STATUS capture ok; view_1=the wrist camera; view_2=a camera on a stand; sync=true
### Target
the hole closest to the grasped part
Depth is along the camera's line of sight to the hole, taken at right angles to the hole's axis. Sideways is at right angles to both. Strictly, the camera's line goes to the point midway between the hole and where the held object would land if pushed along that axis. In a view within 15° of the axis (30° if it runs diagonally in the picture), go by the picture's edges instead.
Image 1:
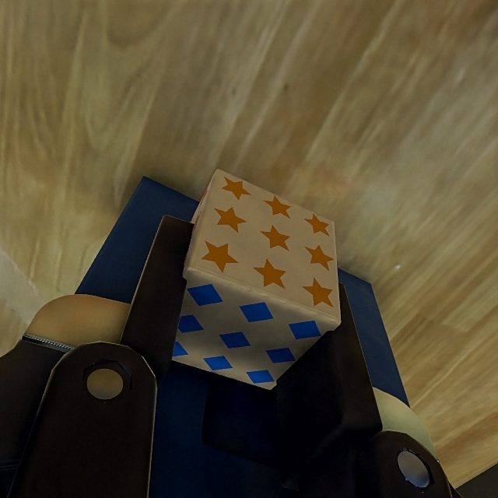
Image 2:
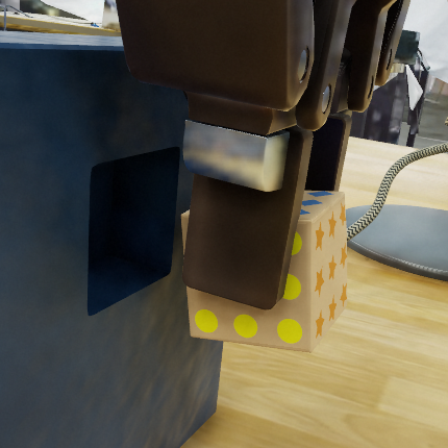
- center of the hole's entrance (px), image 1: (269, 401)
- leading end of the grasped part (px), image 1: (218, 319)
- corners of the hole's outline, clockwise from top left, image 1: (216, 329), (318, 370), (332, 486), (199, 444)
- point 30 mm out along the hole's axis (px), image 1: (340, 326)
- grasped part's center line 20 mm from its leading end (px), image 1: (253, 271)
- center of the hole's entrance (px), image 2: (136, 226)
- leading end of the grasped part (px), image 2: (210, 257)
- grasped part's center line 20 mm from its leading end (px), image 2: (287, 264)
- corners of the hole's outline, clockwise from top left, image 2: (90, 165), (180, 145), (171, 273), (85, 319)
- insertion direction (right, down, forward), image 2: [-0.91, -0.24, 0.35]
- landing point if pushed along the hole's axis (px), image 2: (179, 249)
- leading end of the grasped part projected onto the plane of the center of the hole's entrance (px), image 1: (203, 341)
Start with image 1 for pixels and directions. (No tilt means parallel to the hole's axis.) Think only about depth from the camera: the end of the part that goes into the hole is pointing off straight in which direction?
Away from the camera
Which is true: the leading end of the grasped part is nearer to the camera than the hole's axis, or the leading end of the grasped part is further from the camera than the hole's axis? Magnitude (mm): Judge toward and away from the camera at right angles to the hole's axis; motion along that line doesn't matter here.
0 mm
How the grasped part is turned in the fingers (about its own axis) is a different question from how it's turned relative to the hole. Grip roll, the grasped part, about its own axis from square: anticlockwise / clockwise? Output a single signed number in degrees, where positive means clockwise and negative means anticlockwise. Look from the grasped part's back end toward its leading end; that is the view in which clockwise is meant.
-0.2
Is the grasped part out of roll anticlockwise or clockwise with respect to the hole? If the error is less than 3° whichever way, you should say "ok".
ok
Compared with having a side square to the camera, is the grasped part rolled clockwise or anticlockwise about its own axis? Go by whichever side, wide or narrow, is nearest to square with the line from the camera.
anticlockwise
